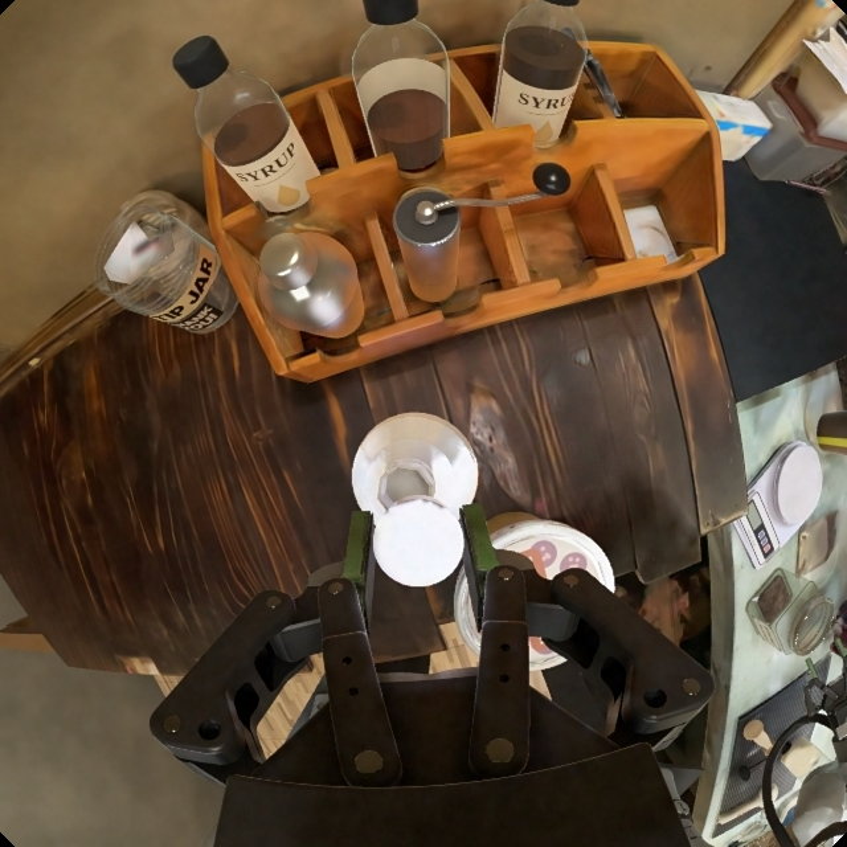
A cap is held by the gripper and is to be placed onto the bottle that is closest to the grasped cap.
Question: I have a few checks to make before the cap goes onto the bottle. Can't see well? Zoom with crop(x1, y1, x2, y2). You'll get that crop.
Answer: crop(360, 430, 540, 610)
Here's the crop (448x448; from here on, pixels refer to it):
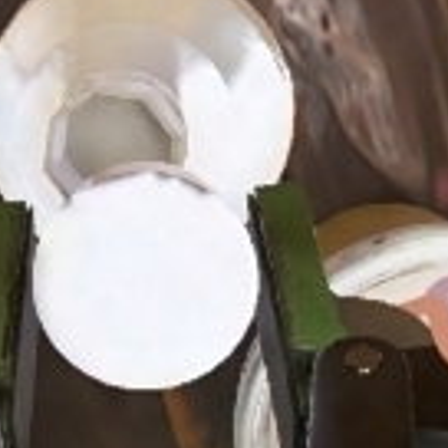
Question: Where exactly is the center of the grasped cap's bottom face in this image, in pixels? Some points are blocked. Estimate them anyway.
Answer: (146, 260)
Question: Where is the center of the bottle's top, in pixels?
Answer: (110, 154)
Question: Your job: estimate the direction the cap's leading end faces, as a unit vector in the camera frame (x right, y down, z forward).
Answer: [0.00, 0.10, 0.99]
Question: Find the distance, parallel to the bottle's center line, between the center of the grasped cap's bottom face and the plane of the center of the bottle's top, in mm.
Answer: Unclear from nearly end-on: about 26 to 47 mm. A side view would settle it.
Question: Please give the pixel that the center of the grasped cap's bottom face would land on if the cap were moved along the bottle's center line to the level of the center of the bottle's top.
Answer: (157, 217)
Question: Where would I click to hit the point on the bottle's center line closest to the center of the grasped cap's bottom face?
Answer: (91, 186)
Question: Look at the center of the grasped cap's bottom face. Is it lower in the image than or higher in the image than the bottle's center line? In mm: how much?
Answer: lower, 12.4 mm
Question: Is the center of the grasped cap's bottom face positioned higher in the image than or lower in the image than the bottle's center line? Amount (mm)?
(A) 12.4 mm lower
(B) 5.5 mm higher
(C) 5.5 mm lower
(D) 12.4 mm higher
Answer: A
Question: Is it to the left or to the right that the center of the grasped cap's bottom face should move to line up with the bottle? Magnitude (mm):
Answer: left, 8.9 mm
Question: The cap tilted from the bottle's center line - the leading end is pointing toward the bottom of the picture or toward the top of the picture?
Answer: down
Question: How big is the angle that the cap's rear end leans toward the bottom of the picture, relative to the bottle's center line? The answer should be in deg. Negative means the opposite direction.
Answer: -6
